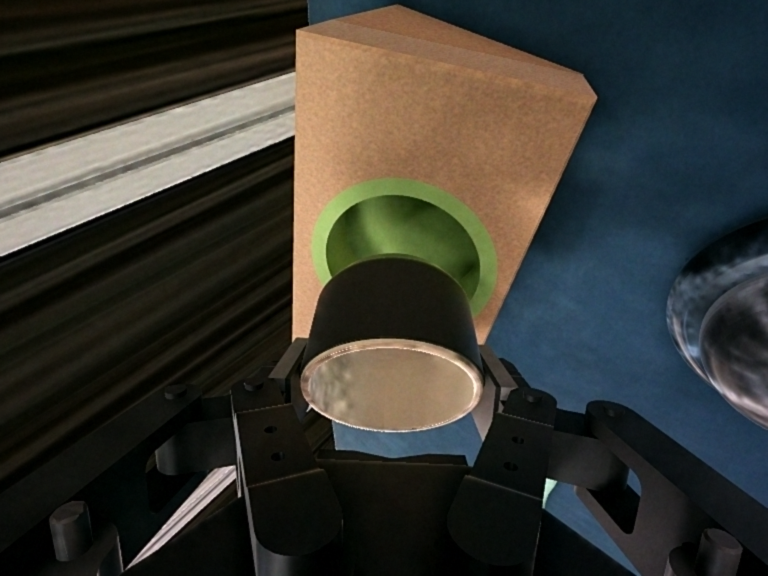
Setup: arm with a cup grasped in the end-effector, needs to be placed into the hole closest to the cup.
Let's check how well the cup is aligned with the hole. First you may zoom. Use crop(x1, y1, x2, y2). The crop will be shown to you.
crop(260, 140, 610, 490)
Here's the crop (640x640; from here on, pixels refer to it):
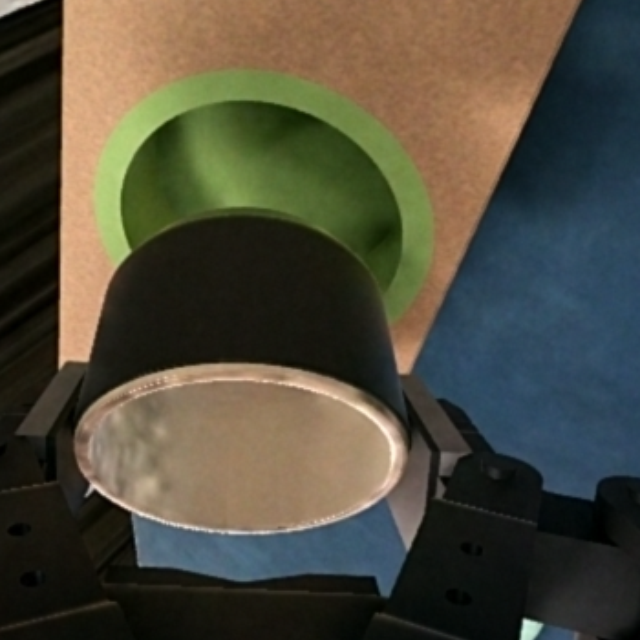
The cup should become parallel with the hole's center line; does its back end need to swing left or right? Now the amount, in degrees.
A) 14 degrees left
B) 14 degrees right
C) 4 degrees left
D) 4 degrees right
A
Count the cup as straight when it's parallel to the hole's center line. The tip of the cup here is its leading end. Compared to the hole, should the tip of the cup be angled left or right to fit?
Right.
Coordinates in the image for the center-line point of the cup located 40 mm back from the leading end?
[240, 457]
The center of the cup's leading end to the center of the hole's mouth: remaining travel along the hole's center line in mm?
7 mm
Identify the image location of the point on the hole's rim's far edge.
[221, 330]
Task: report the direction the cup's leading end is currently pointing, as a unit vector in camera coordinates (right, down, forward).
[0.03, -0.74, 0.67]
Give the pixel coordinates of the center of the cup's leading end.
[243, 287]
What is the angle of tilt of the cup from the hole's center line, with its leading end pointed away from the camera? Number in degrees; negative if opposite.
-7
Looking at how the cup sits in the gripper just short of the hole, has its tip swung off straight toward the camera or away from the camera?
Its tip has swung 7° toward the camera.
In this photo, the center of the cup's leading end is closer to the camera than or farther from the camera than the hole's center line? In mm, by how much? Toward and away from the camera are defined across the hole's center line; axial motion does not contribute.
farther, 9 mm
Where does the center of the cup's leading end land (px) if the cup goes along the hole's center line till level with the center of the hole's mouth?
[251, 266]
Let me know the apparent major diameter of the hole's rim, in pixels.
289 px
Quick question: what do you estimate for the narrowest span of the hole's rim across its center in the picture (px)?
232 px
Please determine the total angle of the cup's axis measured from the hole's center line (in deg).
15 degrees
